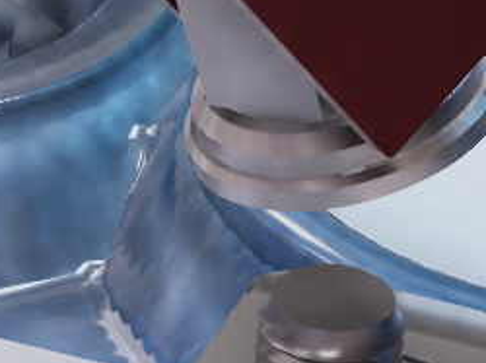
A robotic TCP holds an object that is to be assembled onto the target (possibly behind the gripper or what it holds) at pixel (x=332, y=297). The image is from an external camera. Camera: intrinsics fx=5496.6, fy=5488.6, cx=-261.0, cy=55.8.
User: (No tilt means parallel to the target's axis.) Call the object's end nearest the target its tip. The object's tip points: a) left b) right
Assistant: b
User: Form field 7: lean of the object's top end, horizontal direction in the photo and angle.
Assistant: Left, 17°
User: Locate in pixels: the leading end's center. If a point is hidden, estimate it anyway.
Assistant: [347, 116]
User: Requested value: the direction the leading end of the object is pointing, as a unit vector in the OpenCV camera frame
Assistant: [0.29, 0.83, 0.48]
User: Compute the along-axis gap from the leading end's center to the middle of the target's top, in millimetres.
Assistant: 21
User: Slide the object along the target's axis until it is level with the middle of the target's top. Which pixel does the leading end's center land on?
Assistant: [334, 297]
